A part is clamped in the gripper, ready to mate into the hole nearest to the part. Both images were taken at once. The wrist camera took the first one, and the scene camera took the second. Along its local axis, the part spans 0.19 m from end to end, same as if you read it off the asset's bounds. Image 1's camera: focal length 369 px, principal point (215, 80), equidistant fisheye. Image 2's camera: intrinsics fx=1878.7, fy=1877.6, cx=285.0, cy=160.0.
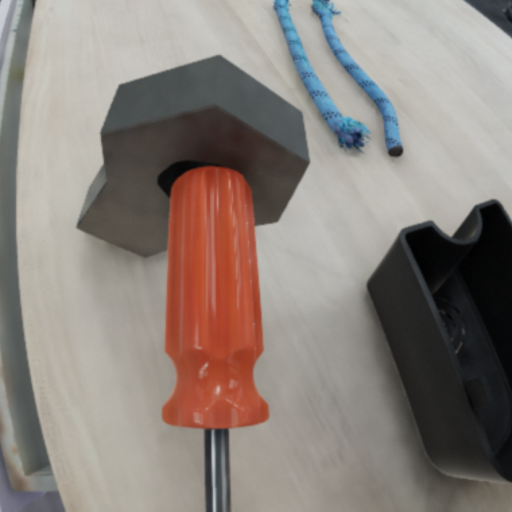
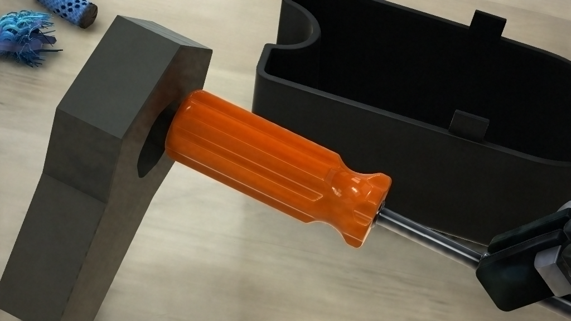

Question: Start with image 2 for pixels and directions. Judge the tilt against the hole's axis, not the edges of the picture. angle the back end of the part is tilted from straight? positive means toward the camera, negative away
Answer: -6°
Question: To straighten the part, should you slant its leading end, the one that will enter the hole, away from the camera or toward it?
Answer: away
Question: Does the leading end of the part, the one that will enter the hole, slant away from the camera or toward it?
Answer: toward
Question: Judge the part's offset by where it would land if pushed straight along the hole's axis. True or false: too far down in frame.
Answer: False
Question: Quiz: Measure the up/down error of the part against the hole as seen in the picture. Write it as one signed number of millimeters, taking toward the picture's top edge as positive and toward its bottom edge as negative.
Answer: +10 mm
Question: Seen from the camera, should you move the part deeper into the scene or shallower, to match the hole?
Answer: Deeper
